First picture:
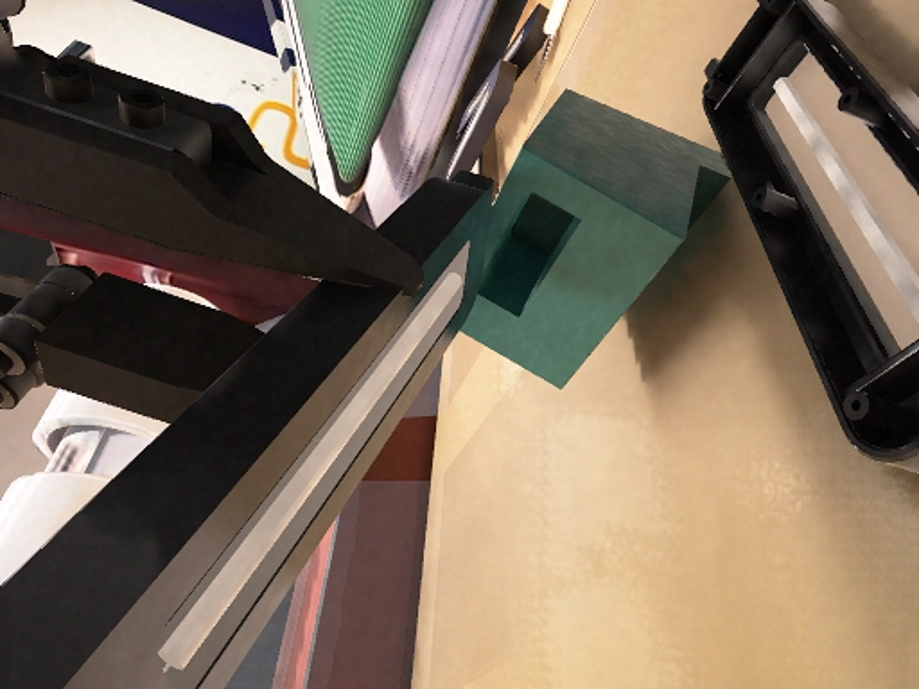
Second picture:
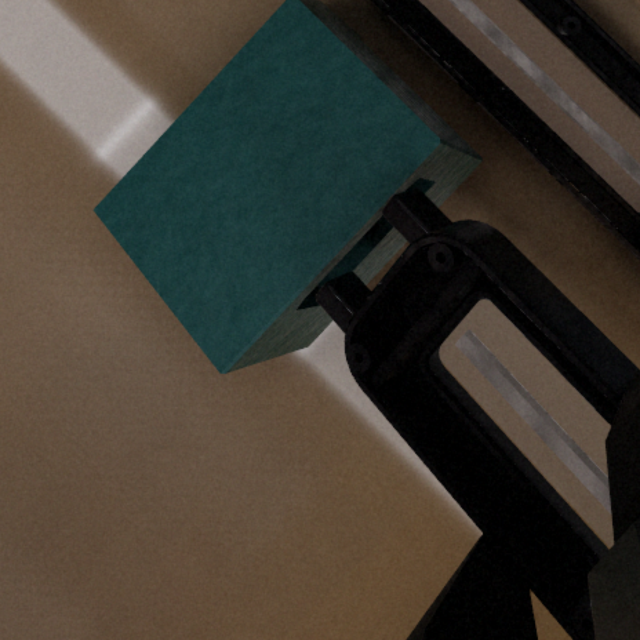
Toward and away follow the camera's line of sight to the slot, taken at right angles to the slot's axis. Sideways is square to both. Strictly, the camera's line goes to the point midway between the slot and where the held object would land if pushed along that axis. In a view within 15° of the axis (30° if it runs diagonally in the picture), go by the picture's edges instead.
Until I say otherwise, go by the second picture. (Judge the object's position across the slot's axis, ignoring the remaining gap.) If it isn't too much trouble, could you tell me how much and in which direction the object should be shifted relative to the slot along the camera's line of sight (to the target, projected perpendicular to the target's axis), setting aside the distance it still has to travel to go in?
15 mm away from the camera
